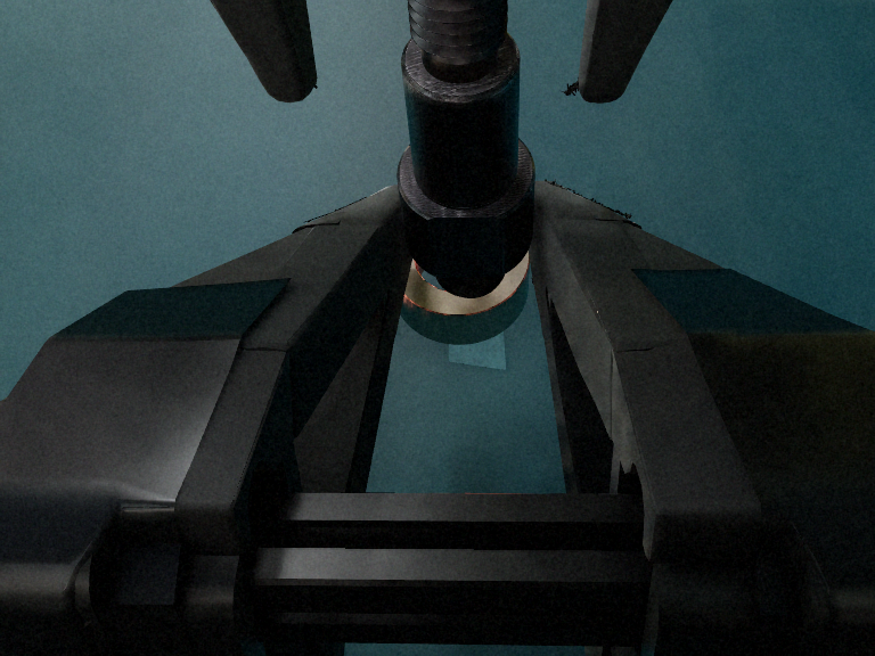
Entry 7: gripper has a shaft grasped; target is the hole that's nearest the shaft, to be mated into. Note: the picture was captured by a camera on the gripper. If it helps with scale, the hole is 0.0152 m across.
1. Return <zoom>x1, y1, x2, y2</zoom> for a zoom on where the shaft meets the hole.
<zoom>240, 90, 650, 500</zoom>
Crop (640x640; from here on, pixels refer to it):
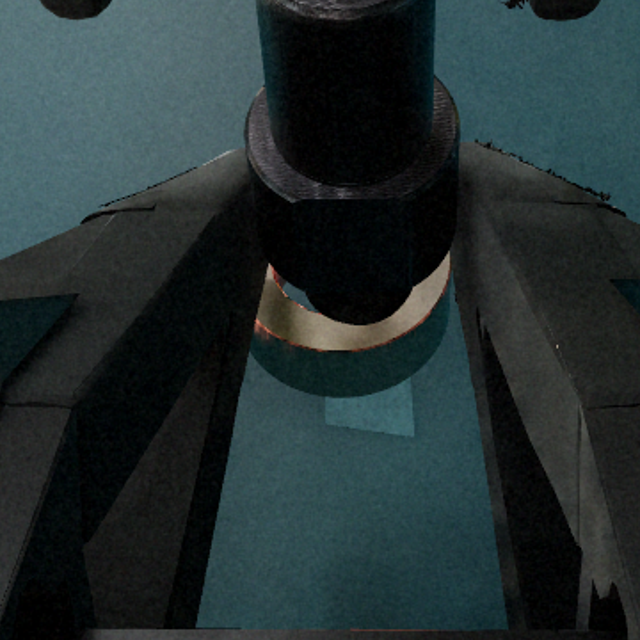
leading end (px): (357, 285)
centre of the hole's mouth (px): (340, 257)
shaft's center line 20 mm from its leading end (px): (351, 168)
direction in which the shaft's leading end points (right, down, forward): [0.05, 0.51, 0.86]

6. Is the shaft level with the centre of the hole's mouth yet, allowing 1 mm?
no
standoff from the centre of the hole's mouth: 5 mm
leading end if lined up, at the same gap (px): (338, 230)

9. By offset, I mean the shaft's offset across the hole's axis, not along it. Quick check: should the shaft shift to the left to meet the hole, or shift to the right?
It should shift to the left.

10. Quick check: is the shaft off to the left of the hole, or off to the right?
It's off to the right.

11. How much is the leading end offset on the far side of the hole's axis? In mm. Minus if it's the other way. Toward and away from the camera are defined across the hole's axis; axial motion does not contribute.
-7

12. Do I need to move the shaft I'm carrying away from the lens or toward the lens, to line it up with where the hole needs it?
I need to move it away from the lens.
